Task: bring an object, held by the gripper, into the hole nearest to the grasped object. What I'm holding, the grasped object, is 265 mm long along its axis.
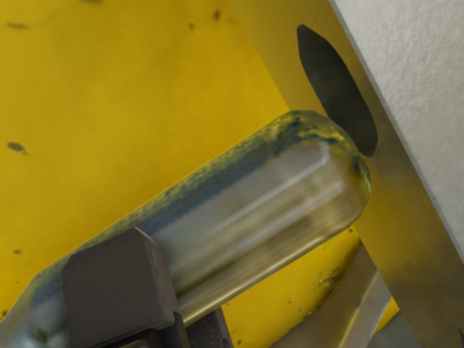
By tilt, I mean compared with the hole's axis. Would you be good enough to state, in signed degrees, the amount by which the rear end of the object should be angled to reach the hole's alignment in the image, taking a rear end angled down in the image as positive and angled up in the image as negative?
-2°

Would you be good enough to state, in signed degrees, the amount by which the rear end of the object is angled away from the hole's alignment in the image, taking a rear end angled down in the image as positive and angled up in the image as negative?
+2°

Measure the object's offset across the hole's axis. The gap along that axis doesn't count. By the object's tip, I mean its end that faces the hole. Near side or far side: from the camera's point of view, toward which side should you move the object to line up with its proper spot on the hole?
Near side

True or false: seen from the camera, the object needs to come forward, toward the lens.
True

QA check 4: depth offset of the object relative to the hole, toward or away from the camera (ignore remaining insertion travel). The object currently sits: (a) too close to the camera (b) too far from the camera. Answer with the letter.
b

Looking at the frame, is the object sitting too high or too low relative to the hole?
Too low

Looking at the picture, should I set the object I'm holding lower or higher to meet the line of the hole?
higher

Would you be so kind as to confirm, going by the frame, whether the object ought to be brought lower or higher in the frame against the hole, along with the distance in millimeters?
Higher, 11.4 mm
